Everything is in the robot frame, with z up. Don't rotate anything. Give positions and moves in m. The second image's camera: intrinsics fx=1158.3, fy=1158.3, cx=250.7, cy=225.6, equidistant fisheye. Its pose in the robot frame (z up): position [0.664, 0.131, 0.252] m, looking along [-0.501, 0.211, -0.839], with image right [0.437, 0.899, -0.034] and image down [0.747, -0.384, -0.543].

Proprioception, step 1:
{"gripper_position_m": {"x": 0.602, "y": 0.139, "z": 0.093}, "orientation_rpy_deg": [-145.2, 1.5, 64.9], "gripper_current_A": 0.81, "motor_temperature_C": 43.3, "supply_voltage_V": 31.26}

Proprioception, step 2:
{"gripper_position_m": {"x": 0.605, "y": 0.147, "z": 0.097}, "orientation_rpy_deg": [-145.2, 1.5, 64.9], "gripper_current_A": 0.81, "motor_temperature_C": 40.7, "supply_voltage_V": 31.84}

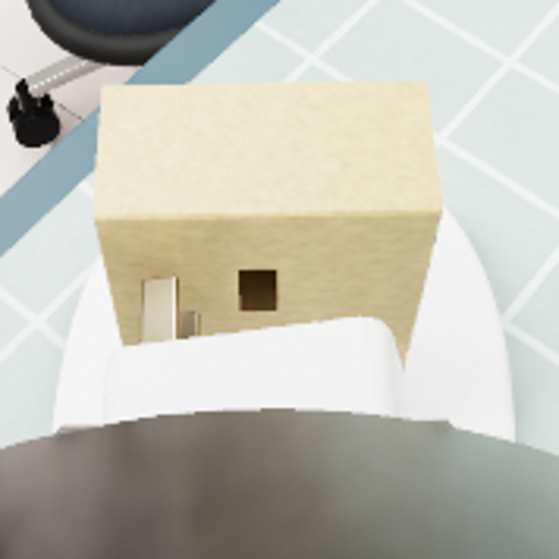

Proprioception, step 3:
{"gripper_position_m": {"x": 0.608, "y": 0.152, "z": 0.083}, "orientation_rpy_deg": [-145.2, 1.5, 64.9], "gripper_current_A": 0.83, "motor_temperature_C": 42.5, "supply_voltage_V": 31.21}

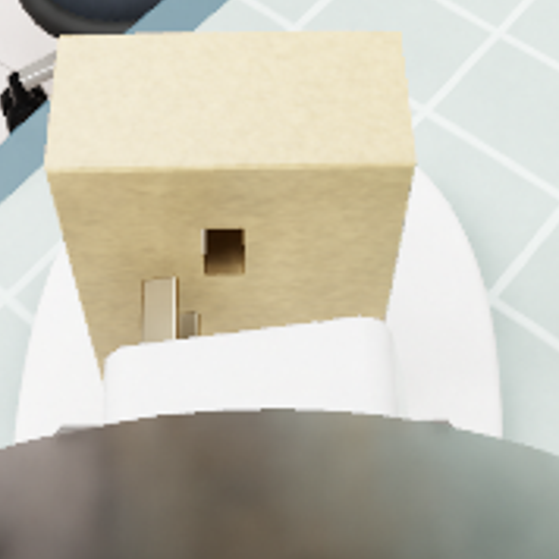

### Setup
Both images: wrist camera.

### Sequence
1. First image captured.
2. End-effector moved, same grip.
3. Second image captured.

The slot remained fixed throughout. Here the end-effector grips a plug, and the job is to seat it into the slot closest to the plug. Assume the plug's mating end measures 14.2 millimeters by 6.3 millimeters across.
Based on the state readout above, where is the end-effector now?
{"x": 0.608, "y": 0.152, "z": 0.083}

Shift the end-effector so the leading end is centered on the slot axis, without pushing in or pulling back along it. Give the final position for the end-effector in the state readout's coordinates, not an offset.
{"x": 0.612, "y": 0.161, "z": 0.091}

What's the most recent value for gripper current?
0.83 A
